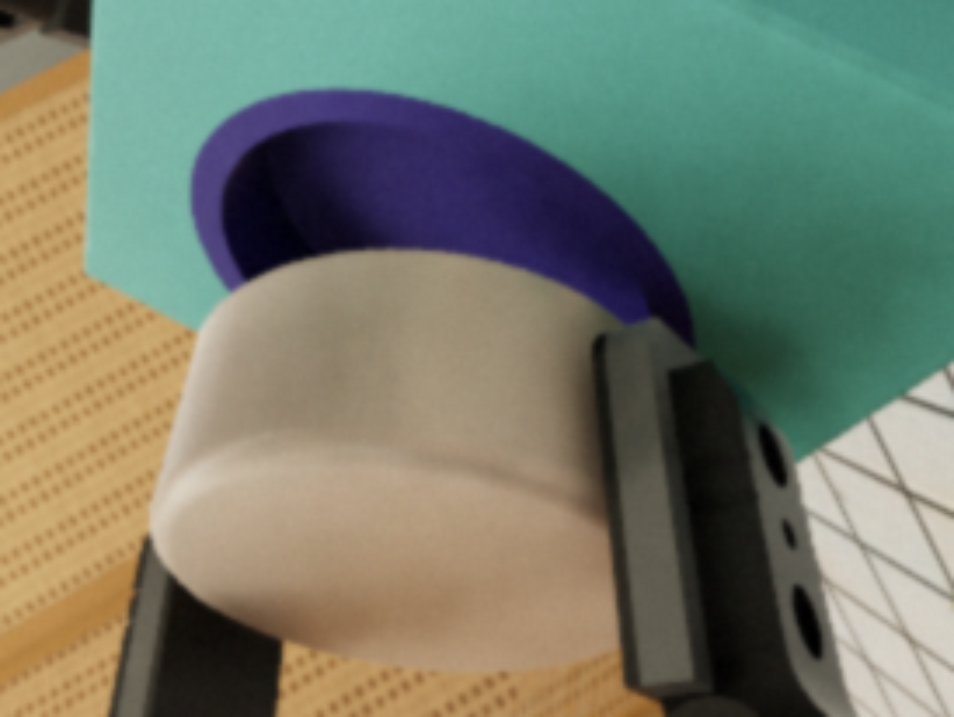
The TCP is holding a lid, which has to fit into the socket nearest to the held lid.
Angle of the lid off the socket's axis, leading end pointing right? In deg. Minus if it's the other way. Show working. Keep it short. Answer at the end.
Leading end at [423, 393]
20 mm back along its center line: [410, 534]
If it were straight, that would be at [367, 524]
The difference has a component of 42.7 px right
At about 8.12 px/mm, that's 42.7 / 8.12 = 5.3 mm
Its rear end leans asin(5.3 / 20) = 15° that way, so its leading end points left
So: -15
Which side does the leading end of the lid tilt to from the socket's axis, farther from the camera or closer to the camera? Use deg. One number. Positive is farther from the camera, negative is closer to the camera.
4
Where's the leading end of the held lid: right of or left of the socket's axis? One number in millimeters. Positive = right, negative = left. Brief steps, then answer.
Leading end at [423, 393], socket at [422, 292]
Gap along the axis ≈ 15.2 mm
Pushed straight in, it lands at [459, 308]
Its miss has a component of 39.9 px right
Scale that way ≈ 6.81 px/mm
Offset = 39.9 / 6.81 = 5.9 mm
So: 5.9
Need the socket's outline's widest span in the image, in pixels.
462
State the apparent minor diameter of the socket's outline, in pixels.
259
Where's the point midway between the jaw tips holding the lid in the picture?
[419, 433]
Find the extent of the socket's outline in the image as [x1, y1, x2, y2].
[221, 122, 653, 428]
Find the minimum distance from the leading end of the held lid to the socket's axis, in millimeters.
5.9
